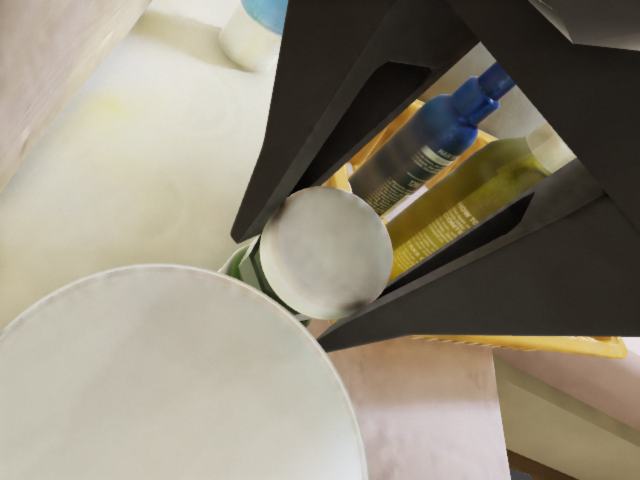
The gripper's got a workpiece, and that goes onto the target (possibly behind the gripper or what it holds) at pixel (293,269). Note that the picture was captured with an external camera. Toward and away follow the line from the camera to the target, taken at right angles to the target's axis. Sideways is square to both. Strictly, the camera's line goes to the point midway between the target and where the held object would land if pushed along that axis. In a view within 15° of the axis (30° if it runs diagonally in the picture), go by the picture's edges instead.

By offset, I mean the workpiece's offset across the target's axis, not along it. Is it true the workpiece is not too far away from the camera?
Yes

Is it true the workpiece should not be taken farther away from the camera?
No

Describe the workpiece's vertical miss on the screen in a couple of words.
Too far down

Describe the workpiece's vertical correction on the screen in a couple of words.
Move it up

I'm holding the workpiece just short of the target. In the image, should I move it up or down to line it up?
up

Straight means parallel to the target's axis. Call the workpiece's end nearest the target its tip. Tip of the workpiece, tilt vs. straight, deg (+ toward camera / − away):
-16°
